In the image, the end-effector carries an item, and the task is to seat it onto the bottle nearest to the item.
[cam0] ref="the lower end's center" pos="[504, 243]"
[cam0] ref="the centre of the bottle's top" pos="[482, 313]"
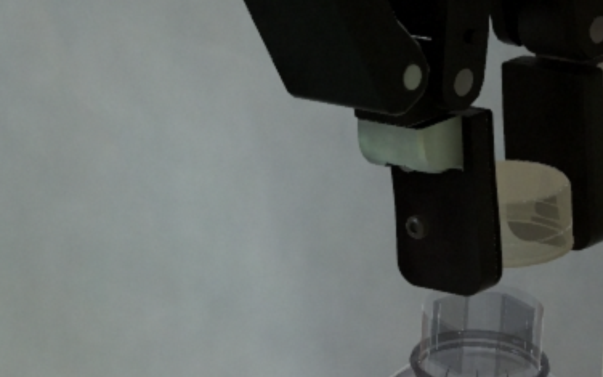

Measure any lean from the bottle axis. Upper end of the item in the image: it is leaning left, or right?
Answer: left
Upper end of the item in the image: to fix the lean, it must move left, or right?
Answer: right
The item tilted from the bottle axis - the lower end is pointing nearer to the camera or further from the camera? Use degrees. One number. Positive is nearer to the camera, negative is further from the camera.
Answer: 4.0
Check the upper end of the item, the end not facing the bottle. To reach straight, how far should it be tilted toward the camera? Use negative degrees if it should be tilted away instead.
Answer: 4.0°
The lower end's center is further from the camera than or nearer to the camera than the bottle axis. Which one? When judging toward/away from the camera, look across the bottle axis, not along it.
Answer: Nearer
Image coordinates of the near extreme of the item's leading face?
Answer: [502, 268]
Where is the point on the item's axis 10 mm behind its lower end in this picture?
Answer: [503, 196]
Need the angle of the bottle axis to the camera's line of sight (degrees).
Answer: 64.1
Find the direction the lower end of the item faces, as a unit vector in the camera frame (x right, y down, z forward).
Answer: [0.04, 0.94, 0.35]
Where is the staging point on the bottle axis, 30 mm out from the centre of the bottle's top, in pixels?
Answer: [491, 178]
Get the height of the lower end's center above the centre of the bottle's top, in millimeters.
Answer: 17
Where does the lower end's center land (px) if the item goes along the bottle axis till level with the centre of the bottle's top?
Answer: [499, 319]
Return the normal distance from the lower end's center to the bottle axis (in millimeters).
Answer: 4
